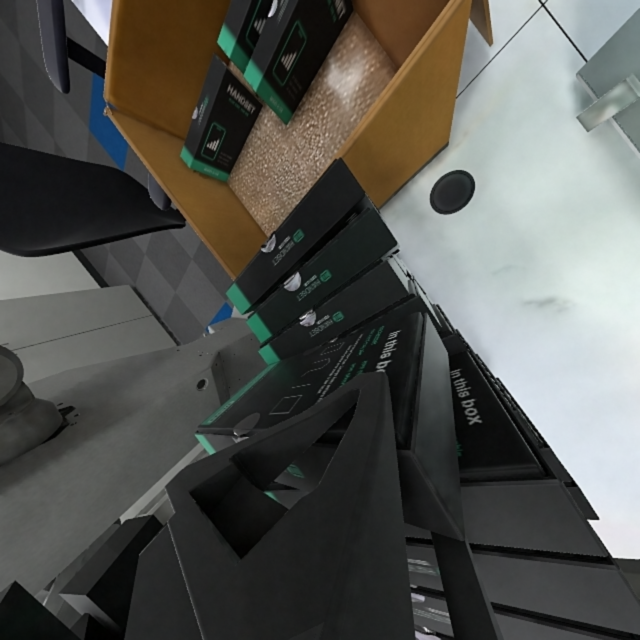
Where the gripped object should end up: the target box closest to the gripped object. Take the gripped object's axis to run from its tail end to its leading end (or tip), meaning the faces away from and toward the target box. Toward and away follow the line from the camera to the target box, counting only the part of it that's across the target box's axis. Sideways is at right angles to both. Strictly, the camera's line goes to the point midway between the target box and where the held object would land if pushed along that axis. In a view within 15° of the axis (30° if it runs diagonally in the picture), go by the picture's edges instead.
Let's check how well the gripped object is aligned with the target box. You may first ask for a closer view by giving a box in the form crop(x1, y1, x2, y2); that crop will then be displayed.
crop(230, 190, 540, 500)
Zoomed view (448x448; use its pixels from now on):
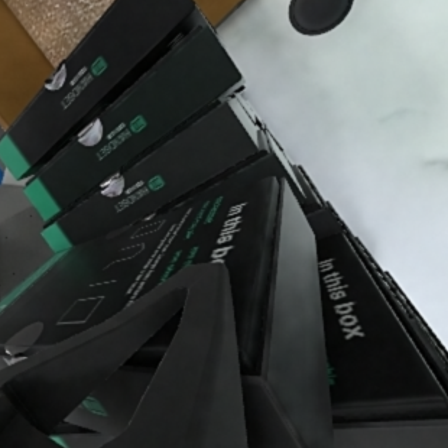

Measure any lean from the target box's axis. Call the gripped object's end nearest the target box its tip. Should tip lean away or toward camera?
away

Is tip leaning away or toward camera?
toward

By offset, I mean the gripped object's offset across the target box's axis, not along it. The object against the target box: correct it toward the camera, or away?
away

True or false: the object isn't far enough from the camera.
True

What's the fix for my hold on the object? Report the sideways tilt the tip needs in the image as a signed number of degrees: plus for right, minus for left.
-2.3°

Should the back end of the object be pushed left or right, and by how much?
Right, 2.3°

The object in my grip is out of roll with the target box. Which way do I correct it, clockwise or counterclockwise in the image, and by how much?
Counterclockwise, by 6.2°.

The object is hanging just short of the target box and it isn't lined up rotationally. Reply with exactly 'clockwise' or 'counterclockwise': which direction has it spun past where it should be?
clockwise

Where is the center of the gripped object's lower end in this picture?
x=149, y=244

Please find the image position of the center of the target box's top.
x=161, y=240

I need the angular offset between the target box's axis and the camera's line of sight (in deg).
33.8 degrees

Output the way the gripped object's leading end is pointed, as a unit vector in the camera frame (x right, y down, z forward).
[0.47, -0.41, 0.78]

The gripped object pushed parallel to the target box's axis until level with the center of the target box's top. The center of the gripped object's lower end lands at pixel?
x=156, y=234

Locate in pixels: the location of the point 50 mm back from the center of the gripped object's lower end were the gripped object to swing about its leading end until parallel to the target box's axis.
x=120, y=287

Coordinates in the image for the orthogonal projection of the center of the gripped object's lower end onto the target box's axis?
x=154, y=251
